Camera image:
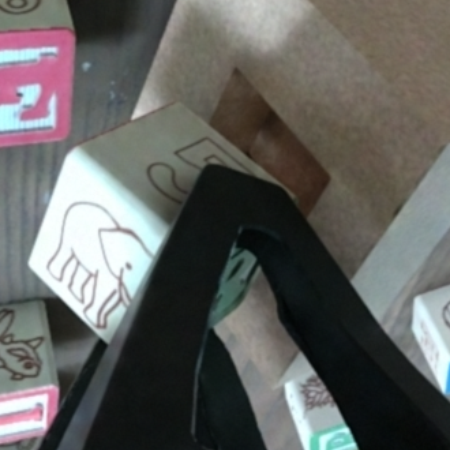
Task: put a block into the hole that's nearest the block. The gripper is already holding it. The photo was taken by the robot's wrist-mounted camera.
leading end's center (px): (212, 202)
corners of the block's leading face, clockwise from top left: (181, 97), (303, 196), (242, 305), (133, 208)
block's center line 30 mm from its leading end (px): (105, 267)
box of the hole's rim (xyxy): [186, 65, 332, 280]
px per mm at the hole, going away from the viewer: 3.2
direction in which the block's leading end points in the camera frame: [0.58, -0.26, 0.77]
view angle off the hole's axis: 51°
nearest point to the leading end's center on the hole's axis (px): (208, 187)
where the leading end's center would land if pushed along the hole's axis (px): (255, 188)
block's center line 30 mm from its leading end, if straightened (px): (76, 246)
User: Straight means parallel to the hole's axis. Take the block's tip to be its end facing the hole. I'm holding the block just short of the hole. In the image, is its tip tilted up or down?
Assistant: Up
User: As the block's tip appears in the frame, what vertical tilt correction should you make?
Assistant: Tip tilted down
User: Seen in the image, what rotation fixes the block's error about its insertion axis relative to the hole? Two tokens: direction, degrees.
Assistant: clockwise 3
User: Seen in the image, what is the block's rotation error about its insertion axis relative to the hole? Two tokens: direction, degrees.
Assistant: anticlockwise 3
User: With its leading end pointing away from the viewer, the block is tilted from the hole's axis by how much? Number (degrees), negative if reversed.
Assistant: 12
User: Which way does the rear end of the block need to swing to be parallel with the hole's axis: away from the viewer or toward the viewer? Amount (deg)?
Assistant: away, 12°
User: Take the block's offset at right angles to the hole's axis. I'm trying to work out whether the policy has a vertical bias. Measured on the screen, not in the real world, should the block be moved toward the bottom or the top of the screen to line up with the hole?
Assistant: Top
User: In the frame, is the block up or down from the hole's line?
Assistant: It's down from the line in the frame.
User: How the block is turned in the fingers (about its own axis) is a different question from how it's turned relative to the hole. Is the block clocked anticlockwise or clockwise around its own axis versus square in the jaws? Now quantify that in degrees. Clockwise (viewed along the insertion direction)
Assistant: anticlockwise, 8°
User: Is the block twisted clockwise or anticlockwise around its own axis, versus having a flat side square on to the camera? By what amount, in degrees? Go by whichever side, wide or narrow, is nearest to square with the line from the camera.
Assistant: anticlockwise, 25°
